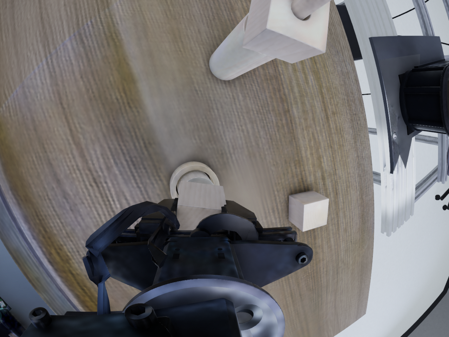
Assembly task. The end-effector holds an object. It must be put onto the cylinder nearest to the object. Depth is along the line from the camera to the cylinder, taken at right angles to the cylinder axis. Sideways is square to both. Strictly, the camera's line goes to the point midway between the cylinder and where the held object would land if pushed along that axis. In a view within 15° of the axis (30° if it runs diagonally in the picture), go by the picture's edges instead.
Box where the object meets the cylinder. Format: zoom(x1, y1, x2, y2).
zoom(150, 150, 250, 250)
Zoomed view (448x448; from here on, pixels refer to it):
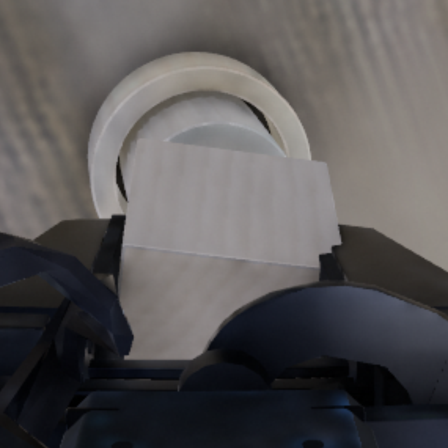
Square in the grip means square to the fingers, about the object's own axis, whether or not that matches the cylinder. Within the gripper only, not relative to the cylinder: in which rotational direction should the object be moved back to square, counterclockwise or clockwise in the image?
Counterclockwise
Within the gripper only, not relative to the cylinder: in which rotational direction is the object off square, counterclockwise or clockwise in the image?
Clockwise
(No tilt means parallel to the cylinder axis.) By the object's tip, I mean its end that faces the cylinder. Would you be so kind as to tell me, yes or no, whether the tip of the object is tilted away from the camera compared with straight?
No
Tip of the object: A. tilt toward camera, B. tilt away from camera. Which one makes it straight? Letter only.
B
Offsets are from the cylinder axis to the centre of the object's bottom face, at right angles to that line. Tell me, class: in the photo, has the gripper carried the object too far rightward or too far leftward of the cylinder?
It has carried it too far leftward.
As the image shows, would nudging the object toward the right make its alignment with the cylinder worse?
No
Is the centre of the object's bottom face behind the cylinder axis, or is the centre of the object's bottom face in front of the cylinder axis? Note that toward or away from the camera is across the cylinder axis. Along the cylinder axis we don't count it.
In front
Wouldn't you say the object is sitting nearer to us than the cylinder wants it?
Yes
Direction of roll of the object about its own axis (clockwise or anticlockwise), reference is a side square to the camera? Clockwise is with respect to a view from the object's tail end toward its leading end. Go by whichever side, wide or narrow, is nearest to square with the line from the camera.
Clockwise
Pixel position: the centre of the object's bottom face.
(219, 229)
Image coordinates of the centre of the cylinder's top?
(216, 204)
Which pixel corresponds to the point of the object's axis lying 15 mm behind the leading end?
(219, 284)
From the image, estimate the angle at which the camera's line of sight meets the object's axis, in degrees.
33
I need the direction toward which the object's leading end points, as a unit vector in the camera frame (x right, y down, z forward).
[-0.10, -0.42, 0.90]
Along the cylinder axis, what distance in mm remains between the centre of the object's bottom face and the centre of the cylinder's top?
13 mm
